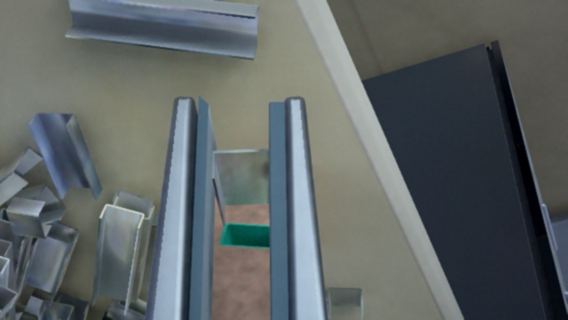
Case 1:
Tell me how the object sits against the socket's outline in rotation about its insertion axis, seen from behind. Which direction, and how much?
Counterclockwise, 10 degrees

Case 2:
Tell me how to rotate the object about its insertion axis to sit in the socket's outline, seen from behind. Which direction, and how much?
Clockwise, 10 degrees

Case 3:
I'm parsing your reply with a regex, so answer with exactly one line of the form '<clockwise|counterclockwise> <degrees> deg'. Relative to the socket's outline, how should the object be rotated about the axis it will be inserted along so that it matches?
clockwise 10 deg

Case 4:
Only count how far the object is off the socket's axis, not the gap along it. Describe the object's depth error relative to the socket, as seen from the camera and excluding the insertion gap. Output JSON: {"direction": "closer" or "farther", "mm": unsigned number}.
{"direction": "closer", "mm": 2.9}

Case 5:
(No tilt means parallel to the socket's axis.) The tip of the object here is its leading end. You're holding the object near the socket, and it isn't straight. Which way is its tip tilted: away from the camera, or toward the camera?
away
